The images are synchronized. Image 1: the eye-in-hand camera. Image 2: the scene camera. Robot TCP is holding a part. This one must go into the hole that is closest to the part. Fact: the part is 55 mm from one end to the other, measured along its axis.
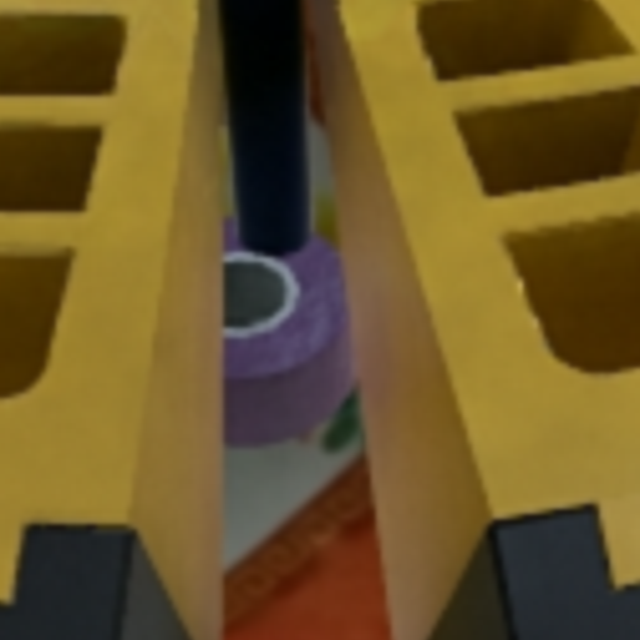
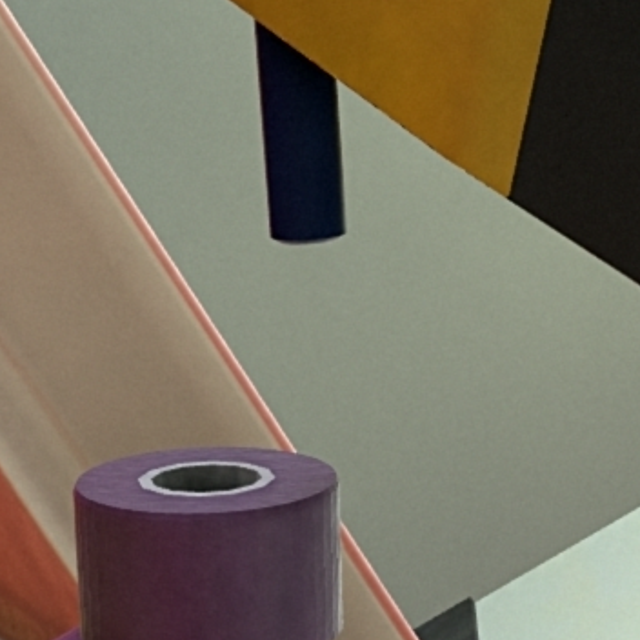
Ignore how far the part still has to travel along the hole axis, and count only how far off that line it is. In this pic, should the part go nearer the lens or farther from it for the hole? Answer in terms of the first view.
Farther
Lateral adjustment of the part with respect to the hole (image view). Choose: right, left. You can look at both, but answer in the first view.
Left
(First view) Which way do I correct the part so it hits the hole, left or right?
left
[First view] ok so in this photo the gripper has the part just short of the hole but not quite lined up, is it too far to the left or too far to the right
too far to the right
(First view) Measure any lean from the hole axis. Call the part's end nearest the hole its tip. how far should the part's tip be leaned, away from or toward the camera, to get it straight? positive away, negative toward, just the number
+3°
